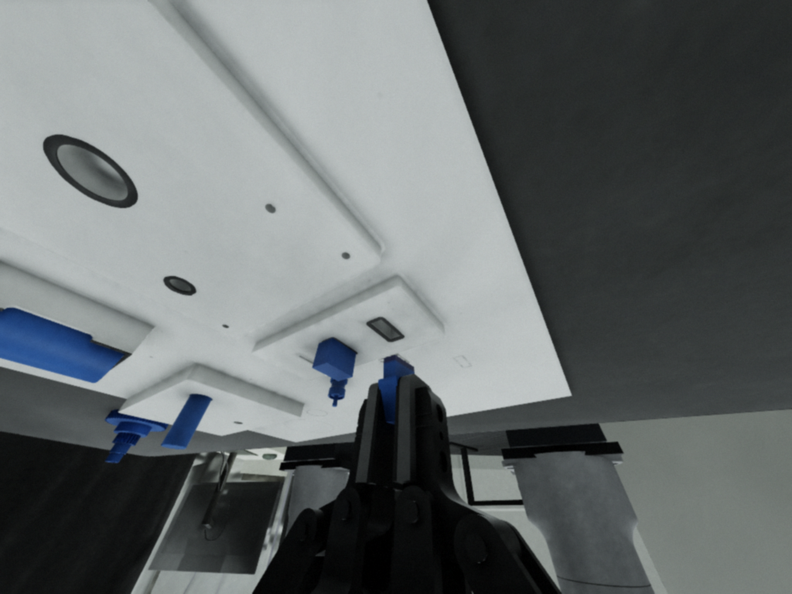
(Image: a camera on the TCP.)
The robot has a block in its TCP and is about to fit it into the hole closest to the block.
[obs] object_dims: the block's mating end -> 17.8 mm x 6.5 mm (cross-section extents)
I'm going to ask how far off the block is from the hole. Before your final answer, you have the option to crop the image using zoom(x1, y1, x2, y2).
zoom(340, 280, 450, 390)
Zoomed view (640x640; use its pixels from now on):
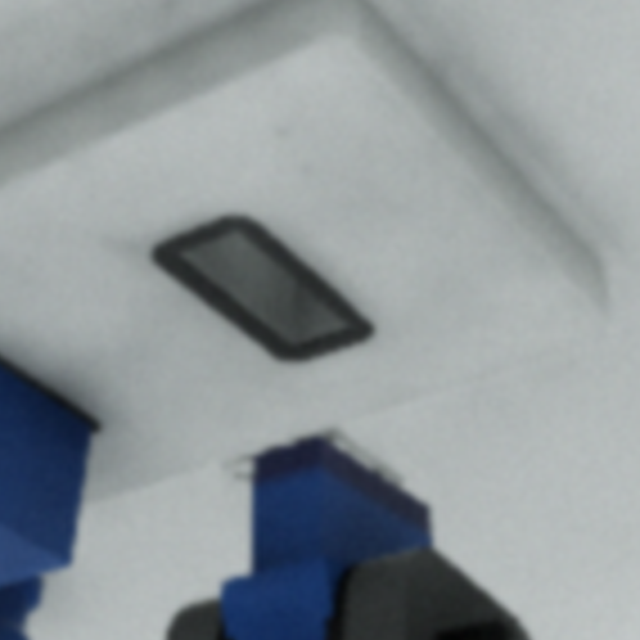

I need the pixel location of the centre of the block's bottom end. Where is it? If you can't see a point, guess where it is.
[345, 482]

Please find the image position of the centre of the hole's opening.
[266, 294]

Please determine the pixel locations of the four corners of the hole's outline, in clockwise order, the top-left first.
[173, 255], [238, 229], [354, 330], [292, 351]

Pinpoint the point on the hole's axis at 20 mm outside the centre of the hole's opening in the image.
[255, 486]

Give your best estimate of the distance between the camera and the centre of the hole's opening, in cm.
13.7 cm

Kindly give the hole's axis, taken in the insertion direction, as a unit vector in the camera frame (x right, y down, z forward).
[0.02, -0.74, 0.67]

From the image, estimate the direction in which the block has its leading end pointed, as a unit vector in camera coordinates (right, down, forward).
[-0.01, -0.79, 0.61]

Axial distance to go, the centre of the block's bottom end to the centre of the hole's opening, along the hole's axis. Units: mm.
21.4 mm

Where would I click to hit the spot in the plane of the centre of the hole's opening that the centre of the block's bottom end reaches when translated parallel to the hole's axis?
[347, 271]

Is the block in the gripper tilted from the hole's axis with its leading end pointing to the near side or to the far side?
Near side

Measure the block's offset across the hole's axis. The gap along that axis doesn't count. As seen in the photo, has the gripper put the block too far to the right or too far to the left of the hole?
It has put it too far to the right.

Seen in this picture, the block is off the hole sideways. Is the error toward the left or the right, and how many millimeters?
Toward the right, 7.6 mm

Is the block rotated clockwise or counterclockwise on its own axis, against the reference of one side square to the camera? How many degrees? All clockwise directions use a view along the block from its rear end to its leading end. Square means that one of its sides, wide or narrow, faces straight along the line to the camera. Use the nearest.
32° counterclockwise

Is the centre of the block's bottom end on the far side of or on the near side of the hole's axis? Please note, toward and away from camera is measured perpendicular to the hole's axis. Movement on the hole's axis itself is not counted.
Near side

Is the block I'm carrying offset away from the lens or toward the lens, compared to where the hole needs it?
It's offset toward the lens.
